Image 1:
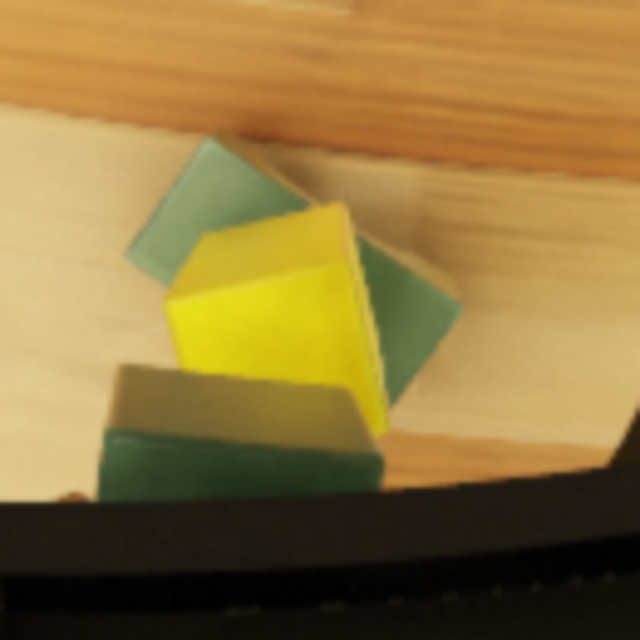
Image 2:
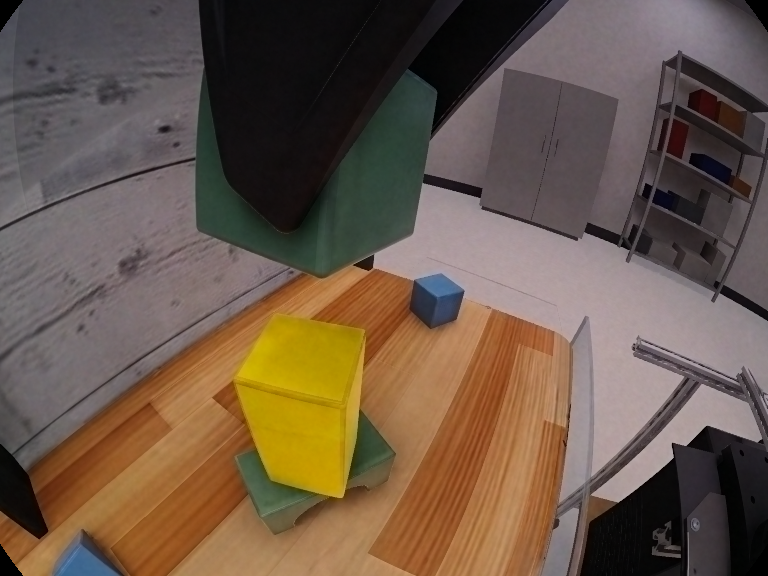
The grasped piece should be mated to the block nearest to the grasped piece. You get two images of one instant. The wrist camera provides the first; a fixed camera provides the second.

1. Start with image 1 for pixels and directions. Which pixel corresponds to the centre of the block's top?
(275, 368)
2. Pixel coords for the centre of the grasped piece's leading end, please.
(220, 482)
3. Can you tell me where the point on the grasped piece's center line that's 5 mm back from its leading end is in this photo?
(221, 495)
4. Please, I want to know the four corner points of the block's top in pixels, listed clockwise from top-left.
(159, 298), (348, 255), (391, 434), (204, 474)
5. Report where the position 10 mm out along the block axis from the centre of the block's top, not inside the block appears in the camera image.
(272, 385)
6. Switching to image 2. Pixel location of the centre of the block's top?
(303, 352)
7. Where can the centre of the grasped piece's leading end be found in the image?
(308, 233)
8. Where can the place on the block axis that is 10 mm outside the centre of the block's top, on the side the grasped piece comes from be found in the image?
(301, 321)
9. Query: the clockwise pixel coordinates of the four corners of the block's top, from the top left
(274, 311), (366, 328), (345, 406), (230, 378)
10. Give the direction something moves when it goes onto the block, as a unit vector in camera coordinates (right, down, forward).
[-0.11, 0.84, 0.53]
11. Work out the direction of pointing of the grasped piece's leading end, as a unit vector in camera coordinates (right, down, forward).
[-0.14, 0.89, 0.43]
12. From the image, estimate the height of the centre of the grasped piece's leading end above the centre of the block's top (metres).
0.0357 m
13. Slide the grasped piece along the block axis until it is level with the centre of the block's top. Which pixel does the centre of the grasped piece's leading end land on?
(312, 372)
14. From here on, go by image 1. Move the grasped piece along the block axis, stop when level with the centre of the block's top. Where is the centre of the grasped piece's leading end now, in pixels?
(240, 403)
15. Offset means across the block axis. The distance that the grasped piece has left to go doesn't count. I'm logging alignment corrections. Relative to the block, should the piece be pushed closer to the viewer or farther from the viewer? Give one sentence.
It should be pushed closer to the viewer.
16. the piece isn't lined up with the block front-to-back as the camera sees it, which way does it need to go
forward, toward the camera
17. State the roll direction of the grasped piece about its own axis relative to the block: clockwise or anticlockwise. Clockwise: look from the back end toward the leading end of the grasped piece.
clockwise
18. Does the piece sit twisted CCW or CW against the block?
It sits twisted 20.8° CW.
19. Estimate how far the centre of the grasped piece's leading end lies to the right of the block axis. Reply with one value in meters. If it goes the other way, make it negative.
-0.0039
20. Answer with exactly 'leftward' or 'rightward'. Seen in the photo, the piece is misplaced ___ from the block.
leftward
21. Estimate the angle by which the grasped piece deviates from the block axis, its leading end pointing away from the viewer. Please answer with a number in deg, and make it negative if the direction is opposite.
1.5
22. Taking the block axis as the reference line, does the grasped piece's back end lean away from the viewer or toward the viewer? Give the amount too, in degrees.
toward, 1.5°
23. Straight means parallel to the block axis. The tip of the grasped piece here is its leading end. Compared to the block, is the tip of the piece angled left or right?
Left.
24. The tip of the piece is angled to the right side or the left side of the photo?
It is angled to the left side.
